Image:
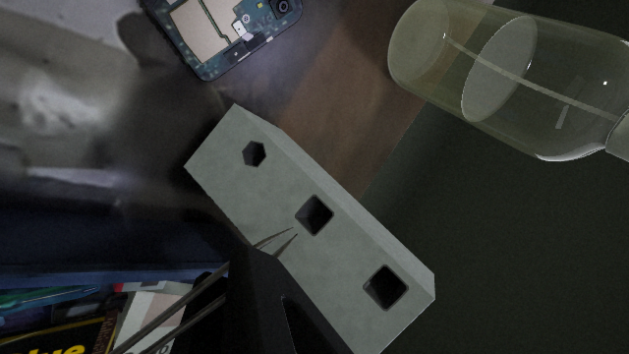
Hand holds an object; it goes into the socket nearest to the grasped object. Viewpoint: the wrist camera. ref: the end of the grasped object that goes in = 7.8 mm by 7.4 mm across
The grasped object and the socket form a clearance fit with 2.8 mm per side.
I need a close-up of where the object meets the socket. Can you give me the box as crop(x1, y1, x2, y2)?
crop(240, 140, 350, 250)
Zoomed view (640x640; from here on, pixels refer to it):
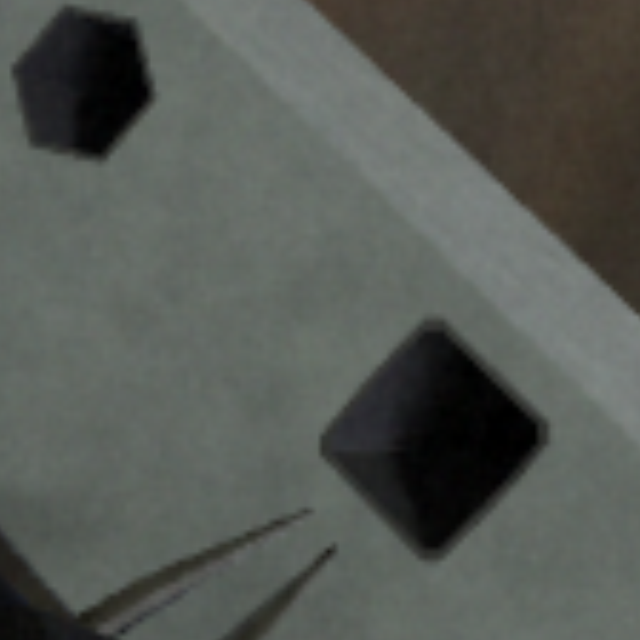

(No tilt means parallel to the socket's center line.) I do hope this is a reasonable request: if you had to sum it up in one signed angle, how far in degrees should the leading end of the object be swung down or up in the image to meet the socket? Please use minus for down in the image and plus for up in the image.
-8°

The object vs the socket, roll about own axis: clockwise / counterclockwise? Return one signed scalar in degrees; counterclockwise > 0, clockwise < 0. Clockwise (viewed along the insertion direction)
-13

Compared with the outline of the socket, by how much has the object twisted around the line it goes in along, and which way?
Clockwise, 13°.

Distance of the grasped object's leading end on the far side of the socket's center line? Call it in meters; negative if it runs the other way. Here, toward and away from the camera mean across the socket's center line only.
0.0018

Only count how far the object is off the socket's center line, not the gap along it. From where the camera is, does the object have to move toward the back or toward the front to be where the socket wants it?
front

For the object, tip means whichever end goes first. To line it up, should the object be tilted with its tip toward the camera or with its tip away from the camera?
Tilt it 7° with its tip toward the camera.

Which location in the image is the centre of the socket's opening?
(432, 439)

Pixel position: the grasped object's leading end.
(322, 529)

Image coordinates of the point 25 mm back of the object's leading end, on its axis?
(210, 612)

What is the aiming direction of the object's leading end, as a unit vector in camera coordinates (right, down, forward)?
[0.20, -0.03, 0.98]

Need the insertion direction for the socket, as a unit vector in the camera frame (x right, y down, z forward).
[0.32, 0.10, 0.94]

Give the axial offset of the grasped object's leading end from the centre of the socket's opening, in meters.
0.0198 m

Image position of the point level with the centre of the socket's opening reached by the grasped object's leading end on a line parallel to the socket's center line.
(416, 517)
